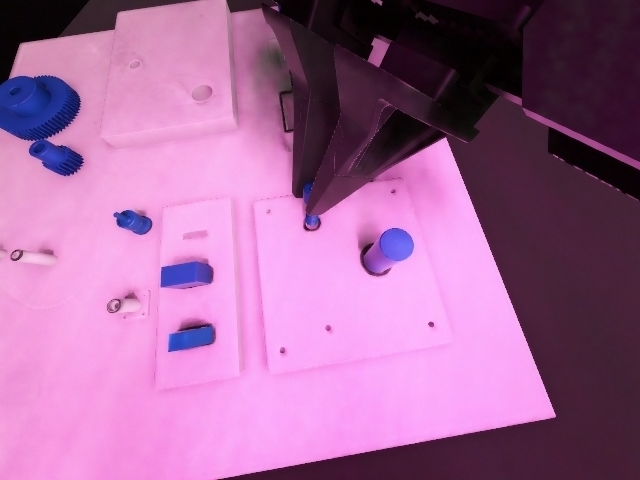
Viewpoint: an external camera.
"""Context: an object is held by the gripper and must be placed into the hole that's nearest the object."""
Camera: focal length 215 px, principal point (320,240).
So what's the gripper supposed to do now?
Tilt the object's top 11 degrees to the left and 18 degrees nearer to the camera, pivoting on its lower end. Shift the object 0.7 mm further from the camera. Then slide it straight in.
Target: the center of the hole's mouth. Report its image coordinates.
(312,223)
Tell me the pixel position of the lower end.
(311,221)
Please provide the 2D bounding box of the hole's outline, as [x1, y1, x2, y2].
[305, 217, 318, 229]
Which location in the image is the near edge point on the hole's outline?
(313,229)
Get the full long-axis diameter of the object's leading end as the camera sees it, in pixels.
12 px
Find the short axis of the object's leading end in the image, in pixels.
9 px
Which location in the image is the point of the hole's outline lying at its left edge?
(305,224)
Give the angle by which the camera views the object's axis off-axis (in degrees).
41 degrees
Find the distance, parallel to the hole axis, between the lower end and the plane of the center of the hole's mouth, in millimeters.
5.1 mm
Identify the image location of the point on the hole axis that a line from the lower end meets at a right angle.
(311,220)
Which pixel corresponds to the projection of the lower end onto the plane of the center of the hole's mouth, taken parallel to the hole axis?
(311,224)
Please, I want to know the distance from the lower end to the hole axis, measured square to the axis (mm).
0.7 mm
